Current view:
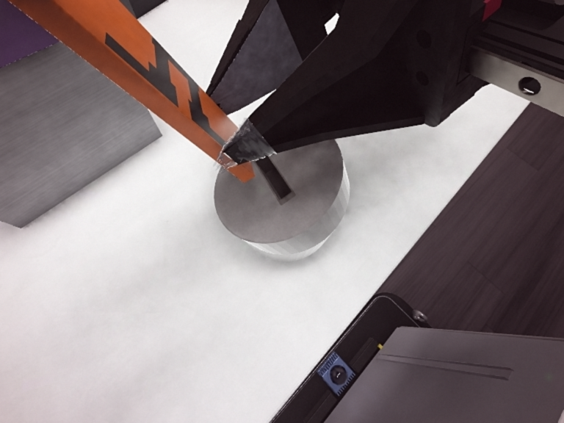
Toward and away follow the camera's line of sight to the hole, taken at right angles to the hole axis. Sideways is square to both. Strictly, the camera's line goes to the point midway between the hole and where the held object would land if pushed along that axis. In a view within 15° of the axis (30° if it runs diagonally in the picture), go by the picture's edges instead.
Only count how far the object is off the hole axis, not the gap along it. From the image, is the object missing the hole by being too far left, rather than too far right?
Yes
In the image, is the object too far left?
Yes
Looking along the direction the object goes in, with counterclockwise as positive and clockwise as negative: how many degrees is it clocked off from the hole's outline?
-11°
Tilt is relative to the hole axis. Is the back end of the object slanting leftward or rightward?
It slants leftward.
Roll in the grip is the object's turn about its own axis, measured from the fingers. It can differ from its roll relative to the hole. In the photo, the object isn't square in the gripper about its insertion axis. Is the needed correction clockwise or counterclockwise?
Counterclockwise
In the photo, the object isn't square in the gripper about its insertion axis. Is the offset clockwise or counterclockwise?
Clockwise
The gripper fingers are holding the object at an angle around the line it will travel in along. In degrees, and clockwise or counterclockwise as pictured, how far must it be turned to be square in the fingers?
14 degrees, counterclockwise
